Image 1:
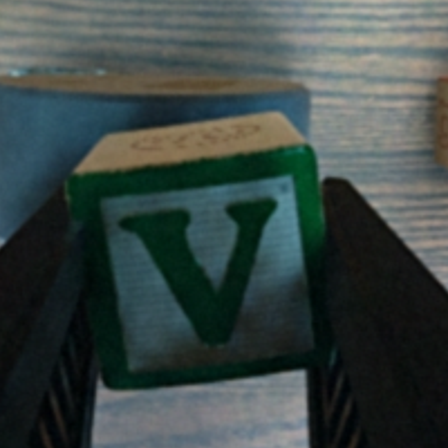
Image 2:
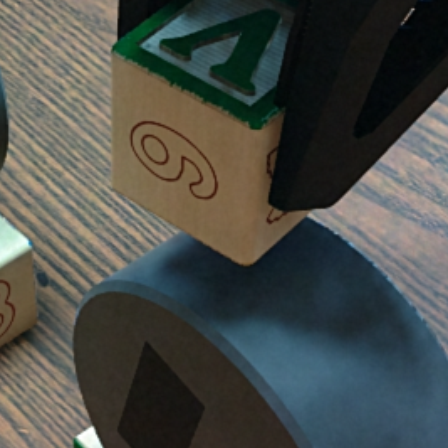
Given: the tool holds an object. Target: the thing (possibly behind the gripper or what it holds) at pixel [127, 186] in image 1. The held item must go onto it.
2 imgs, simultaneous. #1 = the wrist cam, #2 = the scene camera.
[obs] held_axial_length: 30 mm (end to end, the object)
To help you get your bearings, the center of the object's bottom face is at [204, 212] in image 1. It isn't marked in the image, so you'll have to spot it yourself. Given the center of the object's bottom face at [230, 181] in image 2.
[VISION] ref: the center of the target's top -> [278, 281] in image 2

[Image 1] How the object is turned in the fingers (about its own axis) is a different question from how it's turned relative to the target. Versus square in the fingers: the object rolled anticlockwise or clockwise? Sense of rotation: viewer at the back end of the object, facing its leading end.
Anticlockwise
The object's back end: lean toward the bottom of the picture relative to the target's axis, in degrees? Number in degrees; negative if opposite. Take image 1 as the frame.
+1.5
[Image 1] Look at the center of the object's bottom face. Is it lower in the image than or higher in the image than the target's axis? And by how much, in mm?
Lower, 1.4 mm
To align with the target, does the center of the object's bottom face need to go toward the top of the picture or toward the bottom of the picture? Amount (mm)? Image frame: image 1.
Up, 1.4 mm
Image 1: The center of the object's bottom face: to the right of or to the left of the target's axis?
Right
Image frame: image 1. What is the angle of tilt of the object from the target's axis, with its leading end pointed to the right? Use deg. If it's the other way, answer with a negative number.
+0.2
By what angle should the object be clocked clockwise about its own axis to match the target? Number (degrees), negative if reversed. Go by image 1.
+9.0
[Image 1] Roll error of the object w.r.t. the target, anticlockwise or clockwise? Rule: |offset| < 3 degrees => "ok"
Anticlockwise
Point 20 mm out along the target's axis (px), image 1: [113, 213]
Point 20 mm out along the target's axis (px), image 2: [284, 195]
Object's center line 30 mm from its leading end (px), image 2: [240, 39]
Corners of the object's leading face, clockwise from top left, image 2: [105, 188], [215, 100], [355, 174], [247, 272]
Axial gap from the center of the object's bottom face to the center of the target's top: 12.6 mm
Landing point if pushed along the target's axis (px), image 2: [228, 234]
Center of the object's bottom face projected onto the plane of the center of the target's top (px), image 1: [203, 195]
